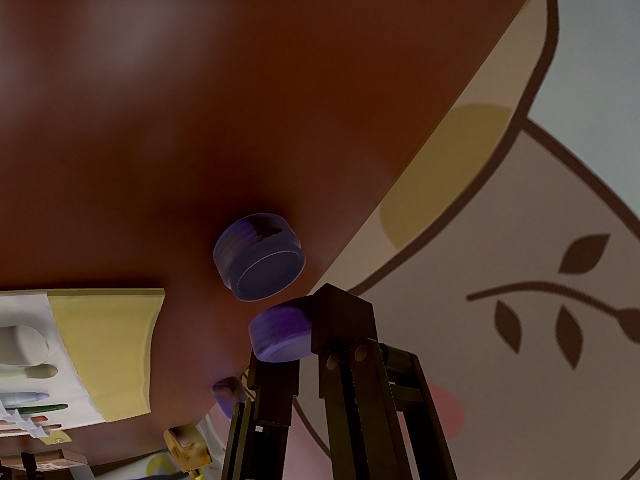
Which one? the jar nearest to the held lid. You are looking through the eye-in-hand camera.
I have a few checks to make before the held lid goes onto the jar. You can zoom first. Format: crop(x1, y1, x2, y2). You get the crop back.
crop(210, 180, 410, 380)
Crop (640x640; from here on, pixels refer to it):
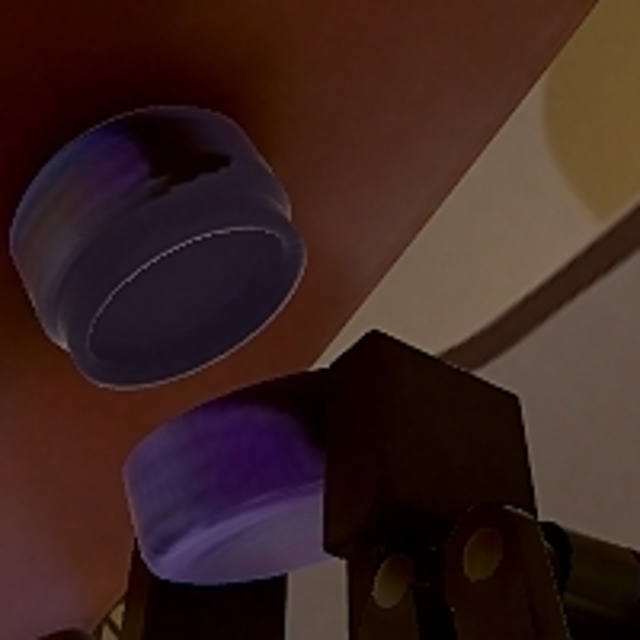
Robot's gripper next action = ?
Swing the held lid's rear end 14 degrees to the right and 2 degrees away from the viewer, pivoting on its leading end. Then slide it straight on.
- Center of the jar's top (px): (194, 310)
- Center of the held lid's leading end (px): (280, 444)
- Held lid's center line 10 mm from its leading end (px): (307, 528)
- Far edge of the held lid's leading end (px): (305, 485)
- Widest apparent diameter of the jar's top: 260 px
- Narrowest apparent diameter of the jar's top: 126 px
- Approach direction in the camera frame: [-0.54, -0.69, 0.48]
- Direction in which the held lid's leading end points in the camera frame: [-0.31, -0.77, 0.55]
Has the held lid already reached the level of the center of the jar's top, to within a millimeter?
No
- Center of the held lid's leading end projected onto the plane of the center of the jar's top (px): (196, 308)
